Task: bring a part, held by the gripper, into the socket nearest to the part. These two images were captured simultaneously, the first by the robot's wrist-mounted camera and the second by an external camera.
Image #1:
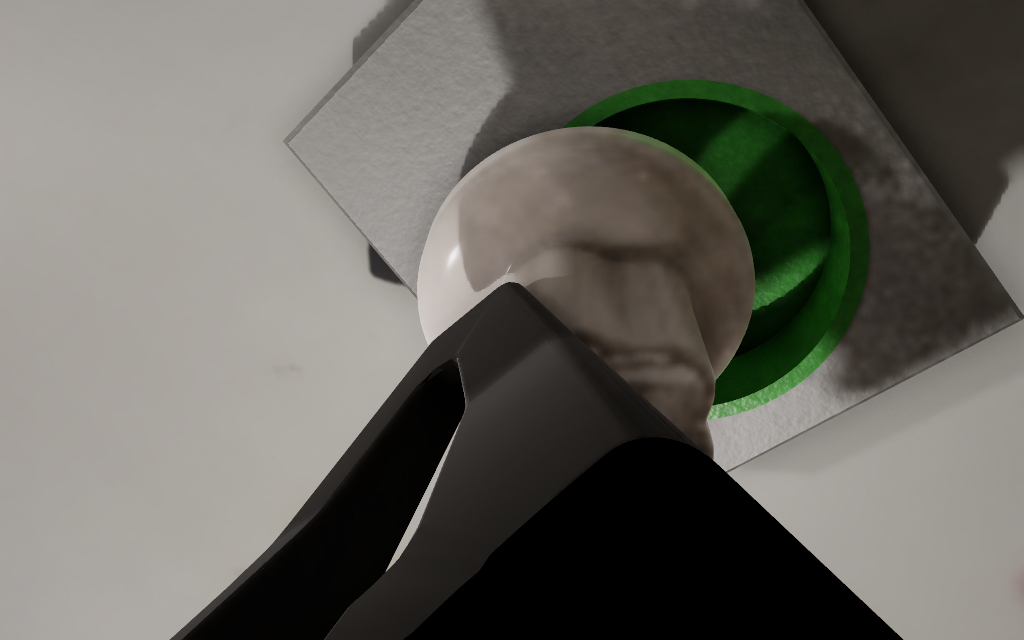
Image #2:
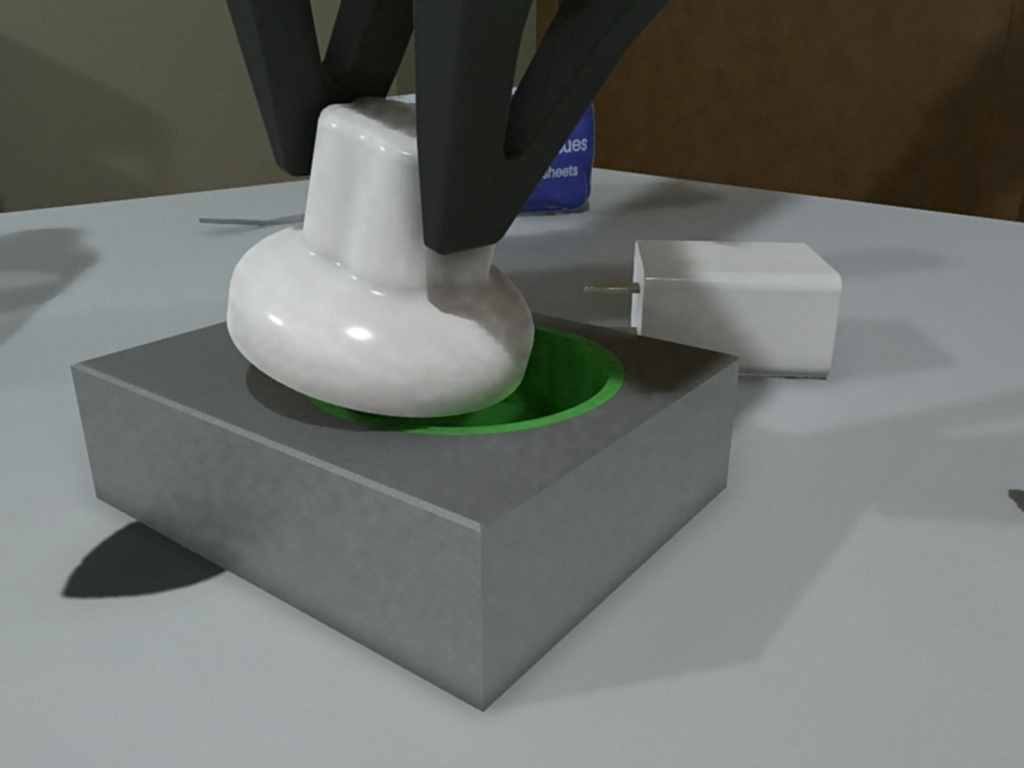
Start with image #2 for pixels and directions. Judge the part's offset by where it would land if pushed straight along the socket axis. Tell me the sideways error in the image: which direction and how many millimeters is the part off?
Left, 13.9 mm

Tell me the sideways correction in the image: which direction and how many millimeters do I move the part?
Right, 13.9 mm

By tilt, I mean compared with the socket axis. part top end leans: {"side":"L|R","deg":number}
{"side":"R","deg":12.8}

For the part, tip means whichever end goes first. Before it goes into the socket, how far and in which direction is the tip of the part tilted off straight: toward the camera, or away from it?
9.7° away from the camera

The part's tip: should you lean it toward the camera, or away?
toward

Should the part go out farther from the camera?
Yes

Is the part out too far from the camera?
No
